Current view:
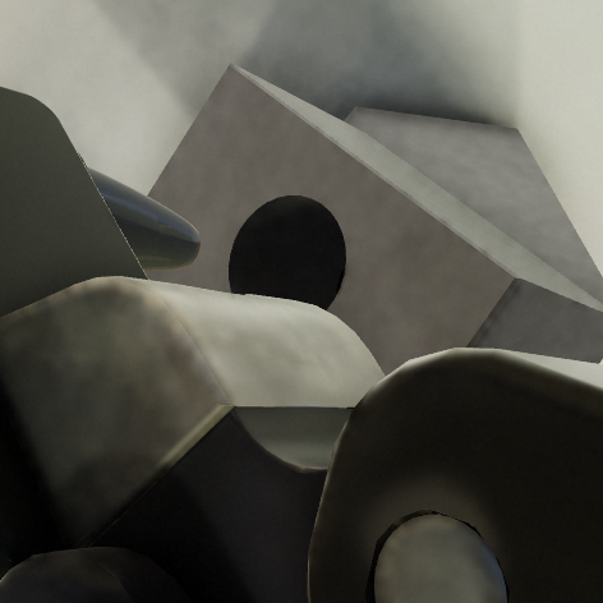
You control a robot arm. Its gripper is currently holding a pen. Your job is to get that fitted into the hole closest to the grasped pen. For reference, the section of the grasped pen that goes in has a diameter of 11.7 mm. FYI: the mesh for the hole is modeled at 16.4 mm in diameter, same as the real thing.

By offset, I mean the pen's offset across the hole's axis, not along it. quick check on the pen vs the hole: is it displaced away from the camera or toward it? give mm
toward the camera, 11.3 mm
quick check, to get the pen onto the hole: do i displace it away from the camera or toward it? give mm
away from the camera, 11.3 mm
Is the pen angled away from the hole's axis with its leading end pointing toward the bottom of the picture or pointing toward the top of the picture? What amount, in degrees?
up, 2 degrees
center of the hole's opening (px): [285, 263]
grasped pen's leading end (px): [186, 246]
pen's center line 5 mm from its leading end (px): [148, 236]
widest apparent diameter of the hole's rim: 139 px
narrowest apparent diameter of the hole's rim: 114 px
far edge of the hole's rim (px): [232, 247]
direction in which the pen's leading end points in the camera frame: [0.62, 0.18, 0.76]
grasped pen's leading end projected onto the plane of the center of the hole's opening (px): [361, 299]
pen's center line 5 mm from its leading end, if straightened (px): [151, 235]
